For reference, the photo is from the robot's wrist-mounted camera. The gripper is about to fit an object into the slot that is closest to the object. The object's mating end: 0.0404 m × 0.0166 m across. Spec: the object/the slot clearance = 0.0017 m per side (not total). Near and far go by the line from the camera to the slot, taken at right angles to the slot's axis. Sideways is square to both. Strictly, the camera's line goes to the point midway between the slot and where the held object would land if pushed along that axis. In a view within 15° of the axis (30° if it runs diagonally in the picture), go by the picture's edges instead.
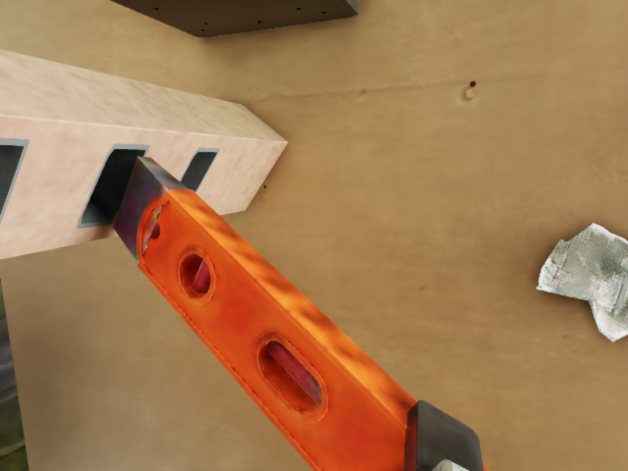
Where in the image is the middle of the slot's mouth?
x=112, y=187
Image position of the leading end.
x=130, y=191
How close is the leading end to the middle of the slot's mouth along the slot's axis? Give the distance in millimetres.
5 mm
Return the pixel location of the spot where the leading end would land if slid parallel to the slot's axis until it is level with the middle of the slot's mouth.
x=123, y=185
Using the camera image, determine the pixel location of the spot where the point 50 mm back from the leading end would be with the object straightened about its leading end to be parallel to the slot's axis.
x=201, y=258
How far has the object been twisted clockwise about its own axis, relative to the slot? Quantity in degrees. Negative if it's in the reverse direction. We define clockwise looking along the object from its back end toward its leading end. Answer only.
-2
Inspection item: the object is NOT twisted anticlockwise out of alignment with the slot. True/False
False
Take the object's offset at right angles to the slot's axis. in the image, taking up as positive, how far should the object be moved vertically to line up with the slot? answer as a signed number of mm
-4 mm
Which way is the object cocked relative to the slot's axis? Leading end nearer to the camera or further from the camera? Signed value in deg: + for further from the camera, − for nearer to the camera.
+10
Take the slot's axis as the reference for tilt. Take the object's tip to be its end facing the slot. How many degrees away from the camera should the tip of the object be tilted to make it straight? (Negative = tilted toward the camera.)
-10°
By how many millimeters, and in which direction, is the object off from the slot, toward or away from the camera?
5 mm away from the camera
